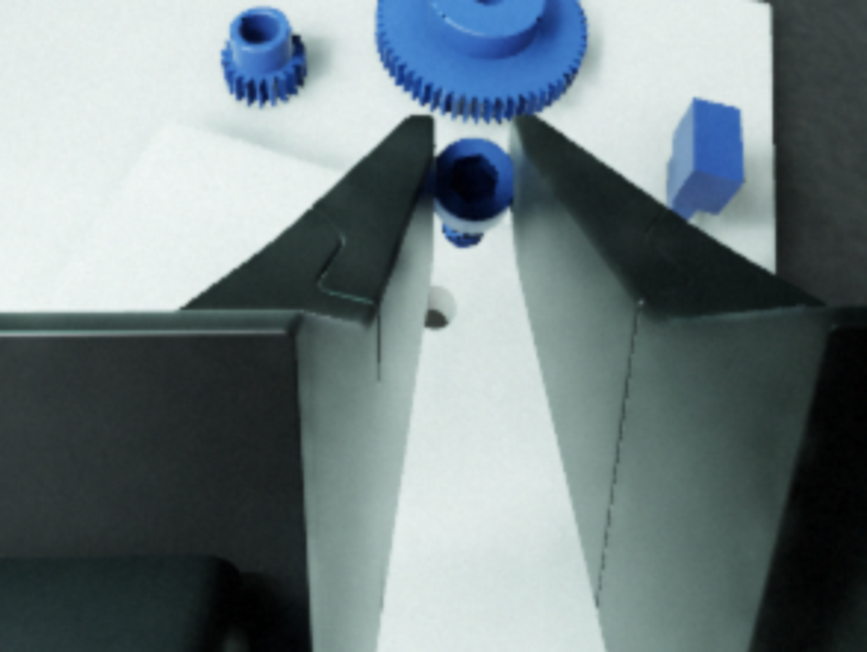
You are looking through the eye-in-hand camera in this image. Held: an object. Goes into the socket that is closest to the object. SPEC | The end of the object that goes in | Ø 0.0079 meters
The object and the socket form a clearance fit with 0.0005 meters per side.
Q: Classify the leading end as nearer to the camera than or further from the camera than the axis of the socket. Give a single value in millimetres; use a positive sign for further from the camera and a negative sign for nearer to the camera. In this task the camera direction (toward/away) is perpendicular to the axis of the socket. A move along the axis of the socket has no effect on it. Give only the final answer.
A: 2.0
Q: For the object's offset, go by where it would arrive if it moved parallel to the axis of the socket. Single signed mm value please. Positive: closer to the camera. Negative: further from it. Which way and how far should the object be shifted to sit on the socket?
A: 2.0
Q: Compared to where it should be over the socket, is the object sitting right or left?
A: right
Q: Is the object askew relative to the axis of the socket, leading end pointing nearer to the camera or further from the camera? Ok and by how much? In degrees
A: further, 12.6°
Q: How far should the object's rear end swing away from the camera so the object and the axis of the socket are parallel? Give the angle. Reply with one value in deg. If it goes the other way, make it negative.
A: 12.6
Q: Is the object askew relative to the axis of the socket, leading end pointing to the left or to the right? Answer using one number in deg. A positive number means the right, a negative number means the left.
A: 0.6
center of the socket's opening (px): (434, 306)
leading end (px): (463, 224)
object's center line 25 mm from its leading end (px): (472, 183)
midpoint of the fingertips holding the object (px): (464, 148)
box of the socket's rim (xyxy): [413, 284, 456, 329]
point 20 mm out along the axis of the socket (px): (443, 267)
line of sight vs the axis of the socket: 20.2°
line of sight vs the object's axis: 13.7°
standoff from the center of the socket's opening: 34.9 mm
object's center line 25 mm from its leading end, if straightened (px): (482, 150)
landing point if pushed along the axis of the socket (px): (445, 299)
